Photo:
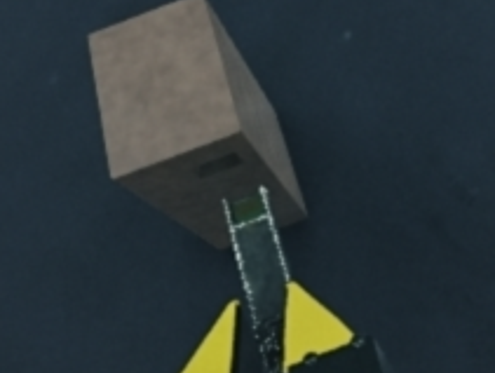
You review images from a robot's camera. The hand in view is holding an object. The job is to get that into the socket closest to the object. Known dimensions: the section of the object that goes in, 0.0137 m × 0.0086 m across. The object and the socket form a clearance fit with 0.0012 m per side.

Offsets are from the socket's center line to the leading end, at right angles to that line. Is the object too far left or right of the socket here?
right
